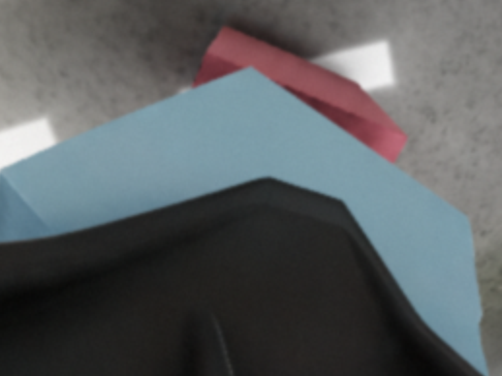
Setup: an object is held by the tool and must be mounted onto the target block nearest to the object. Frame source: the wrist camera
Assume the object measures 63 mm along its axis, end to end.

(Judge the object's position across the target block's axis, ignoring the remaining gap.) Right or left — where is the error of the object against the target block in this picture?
Right

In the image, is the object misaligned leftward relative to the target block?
No

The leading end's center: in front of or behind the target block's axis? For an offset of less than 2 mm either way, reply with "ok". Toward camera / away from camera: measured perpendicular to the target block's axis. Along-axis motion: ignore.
behind

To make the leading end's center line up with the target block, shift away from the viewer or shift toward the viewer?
toward

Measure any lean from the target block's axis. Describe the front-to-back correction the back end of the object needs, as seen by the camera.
Leaning away from the camera

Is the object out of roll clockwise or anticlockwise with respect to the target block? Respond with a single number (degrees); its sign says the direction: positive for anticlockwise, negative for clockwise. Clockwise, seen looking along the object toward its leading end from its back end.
-6

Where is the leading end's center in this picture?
[290, 235]

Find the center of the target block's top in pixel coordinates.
[267, 190]

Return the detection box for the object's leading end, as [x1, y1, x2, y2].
[157, 63, 469, 355]

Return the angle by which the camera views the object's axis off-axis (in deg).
36 deg

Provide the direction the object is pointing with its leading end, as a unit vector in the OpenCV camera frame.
[0.34, -0.23, 0.91]

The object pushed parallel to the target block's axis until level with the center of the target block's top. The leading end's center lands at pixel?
[284, 197]

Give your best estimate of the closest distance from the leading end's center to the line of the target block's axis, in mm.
5.5 mm
